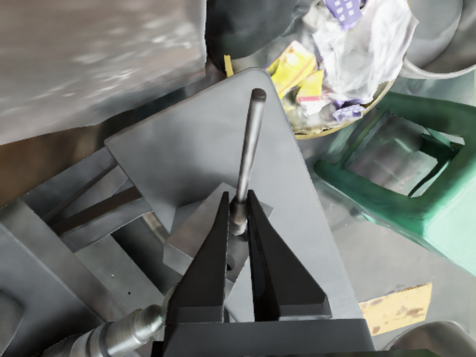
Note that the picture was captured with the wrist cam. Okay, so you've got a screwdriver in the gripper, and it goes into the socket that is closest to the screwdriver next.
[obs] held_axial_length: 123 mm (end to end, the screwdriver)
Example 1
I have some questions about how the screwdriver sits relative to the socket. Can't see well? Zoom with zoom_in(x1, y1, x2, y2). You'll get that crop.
zoom_in(190, 170, 290, 270)
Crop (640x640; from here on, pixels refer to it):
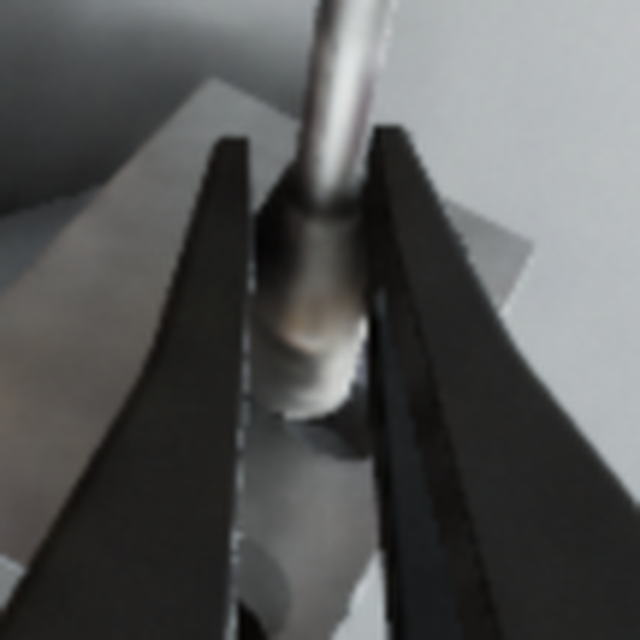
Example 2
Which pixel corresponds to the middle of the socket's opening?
(331, 411)
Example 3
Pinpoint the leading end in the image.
(290, 366)
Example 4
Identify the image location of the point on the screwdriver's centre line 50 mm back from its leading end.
(327, 173)
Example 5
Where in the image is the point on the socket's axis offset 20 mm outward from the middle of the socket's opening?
(374, 301)
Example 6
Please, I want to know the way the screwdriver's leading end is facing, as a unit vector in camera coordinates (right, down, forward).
[-0.08, 0.53, 0.84]
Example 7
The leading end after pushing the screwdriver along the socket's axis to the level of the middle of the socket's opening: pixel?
(284, 385)
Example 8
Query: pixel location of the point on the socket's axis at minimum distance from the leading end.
(338, 392)
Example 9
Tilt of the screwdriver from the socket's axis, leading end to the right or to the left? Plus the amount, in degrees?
right, 3 degrees
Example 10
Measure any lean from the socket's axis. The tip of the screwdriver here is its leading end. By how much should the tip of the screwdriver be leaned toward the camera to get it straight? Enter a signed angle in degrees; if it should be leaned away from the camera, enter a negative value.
21°
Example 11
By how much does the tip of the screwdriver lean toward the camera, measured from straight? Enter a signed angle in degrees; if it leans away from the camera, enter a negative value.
-21°
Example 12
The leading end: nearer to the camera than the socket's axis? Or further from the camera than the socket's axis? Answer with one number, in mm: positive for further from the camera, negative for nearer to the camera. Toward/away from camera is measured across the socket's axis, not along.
1.1
